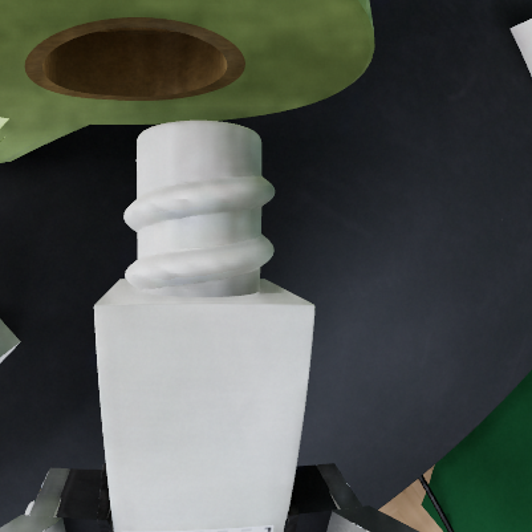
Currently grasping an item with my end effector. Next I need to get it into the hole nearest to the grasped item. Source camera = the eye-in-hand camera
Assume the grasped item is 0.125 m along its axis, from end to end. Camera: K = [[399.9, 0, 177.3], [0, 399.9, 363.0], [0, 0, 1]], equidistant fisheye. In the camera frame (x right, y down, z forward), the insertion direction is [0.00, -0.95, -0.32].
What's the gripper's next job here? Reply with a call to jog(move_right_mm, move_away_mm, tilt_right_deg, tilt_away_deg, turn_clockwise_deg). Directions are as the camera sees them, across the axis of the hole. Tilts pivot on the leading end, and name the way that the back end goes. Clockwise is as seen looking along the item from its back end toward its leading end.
jog(-10.3, -3.0, 0, 0, 0)
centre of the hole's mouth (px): (134, 68)
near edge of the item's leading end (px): (204, 118)
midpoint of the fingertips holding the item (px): (194, 495)
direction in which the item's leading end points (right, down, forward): [0.00, -0.95, -0.32]
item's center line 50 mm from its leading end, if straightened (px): (196, 419)
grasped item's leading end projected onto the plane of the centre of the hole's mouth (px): (198, 75)
